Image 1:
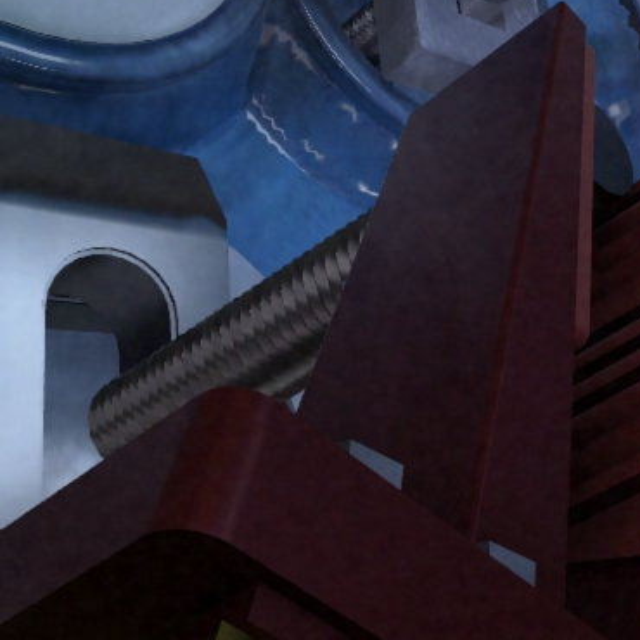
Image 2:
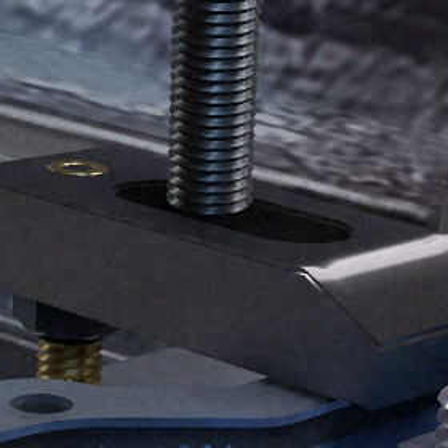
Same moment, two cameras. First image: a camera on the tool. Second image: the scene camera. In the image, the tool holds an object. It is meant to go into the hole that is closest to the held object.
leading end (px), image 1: (136, 426)
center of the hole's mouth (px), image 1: (113, 412)
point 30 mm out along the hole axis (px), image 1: (217, 345)
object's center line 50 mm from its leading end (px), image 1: (373, 280)
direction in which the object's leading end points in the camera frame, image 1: [-0.76, 0.44, 0.48]
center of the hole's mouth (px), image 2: (229, 210)
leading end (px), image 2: (209, 197)
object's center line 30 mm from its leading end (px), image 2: (215, 31)
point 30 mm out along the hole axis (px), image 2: (240, 38)
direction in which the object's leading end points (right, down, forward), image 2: [-0.07, 0.91, 0.41]
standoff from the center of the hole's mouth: 2 mm
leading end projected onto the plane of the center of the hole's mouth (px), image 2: (208, 209)
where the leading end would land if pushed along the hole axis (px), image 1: (129, 430)
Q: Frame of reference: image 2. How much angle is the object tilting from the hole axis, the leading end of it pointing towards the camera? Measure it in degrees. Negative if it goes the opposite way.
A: -9
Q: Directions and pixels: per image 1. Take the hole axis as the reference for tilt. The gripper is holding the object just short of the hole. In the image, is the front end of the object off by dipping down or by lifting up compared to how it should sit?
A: down
